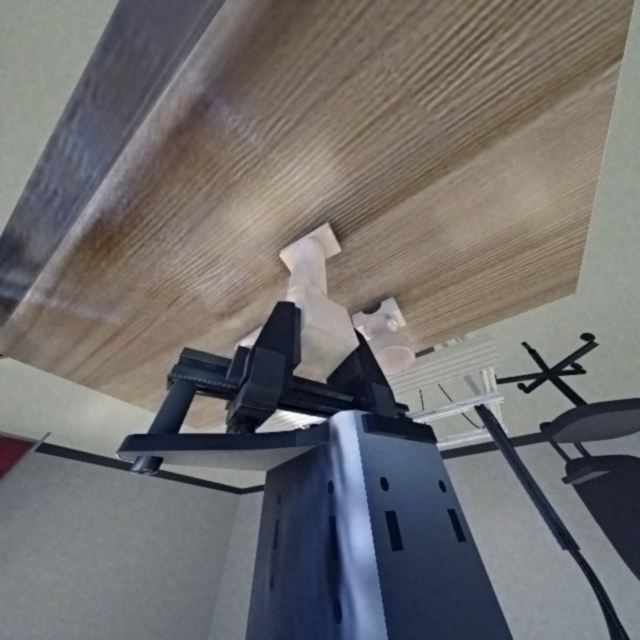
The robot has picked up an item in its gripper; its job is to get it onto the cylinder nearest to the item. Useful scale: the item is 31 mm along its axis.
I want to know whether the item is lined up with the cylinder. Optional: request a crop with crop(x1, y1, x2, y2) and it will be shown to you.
crop(230, 230, 370, 370)
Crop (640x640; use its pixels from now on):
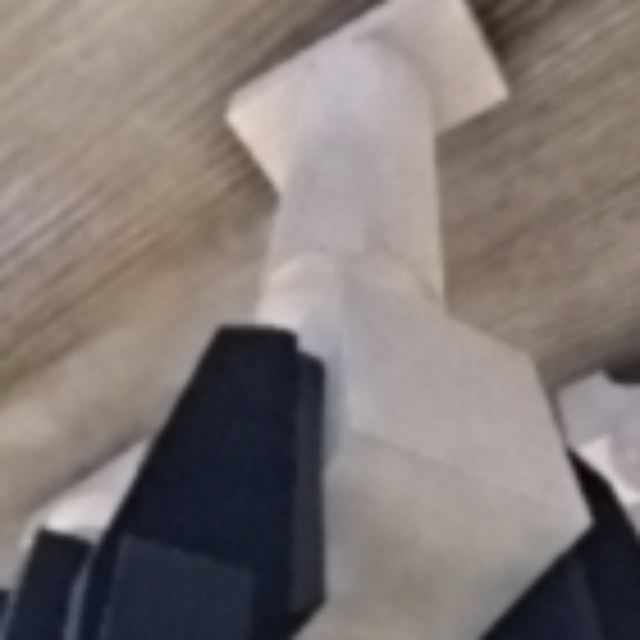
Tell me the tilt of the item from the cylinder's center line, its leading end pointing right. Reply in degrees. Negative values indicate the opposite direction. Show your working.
Leading end at [379, 395]
30 mm back along its center line: [401, 564]
If it were straight, that would be at [374, 570]
The difference has a component of 26.7 px right
At about 9.37 px/mm, that's 26.7 / 9.37 = 2.8 mm
Its back end leans asin(2.8 / 30) = 5° that way, so its leading end points left
Final answer: -5
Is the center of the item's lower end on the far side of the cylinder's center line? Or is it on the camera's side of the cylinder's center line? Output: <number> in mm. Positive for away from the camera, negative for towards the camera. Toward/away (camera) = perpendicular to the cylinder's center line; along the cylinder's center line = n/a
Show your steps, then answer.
Leading end at [379, 395], cylinder at [350, 330]
Gap along the axis ≈ 22.9 mm
Pushed straight on, it lands at [382, 300]
Its miss has a component of 31.2 px towards the camera
Scale that way ≈ 5.43 px/mm
Offset = 31.2 / 5.43 = 5.7 mm
Final answer: -5.7
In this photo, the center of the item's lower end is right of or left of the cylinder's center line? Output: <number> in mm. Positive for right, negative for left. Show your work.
Leading end at [379, 395], cylinder at [350, 330]
Gap along the axis ≈ 22.9 mm
Pushed straight on, it lands at [382, 300]
Its miss has a component of 30.6 px right
Scale that way ≈ 6.51 px/mm
Offset = 30.6 / 6.51 = 4.7 mm
Final answer: +4.7
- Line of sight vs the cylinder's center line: 35°
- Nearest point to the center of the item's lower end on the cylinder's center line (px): [342, 425]
